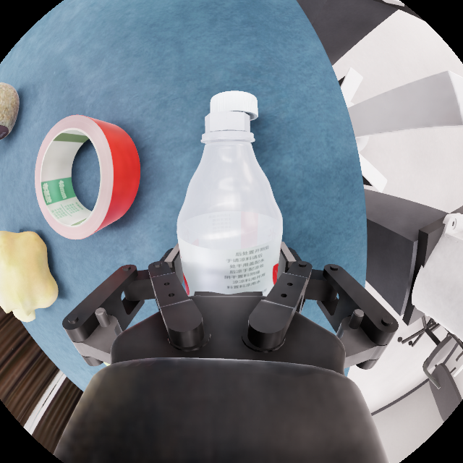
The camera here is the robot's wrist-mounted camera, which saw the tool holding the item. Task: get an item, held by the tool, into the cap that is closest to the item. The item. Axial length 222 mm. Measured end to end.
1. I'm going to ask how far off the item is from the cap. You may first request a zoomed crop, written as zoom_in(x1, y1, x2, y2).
zoom_in(80, 50, 300, 270)
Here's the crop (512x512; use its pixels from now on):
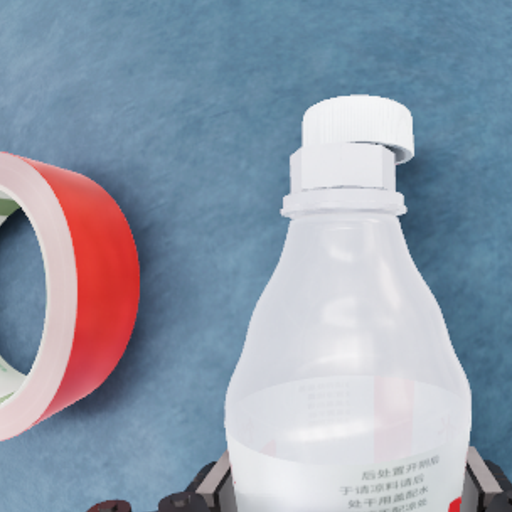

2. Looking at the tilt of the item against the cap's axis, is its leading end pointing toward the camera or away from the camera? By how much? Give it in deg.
3° toward

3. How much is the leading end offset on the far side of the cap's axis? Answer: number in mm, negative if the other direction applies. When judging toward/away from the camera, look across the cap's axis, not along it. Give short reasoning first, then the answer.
Leading end at (342, 153), cap at (358, 156)
Gap along the axis ≈ 3.1 mm
Pushed straight in, it lands at (342, 142)
Its miss has a component of 14.3 px toward the camera
Scale that way ≈ 0.95 px/mm
Offset = 14.3 / 0.95 = 15.1 mm
Final answer: -15.1
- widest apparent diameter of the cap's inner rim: 97 px
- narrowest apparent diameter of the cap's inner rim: 24 px
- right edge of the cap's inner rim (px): (406, 156)
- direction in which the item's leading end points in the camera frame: [-0.02, -0.93, -0.37]
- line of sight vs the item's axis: 78°
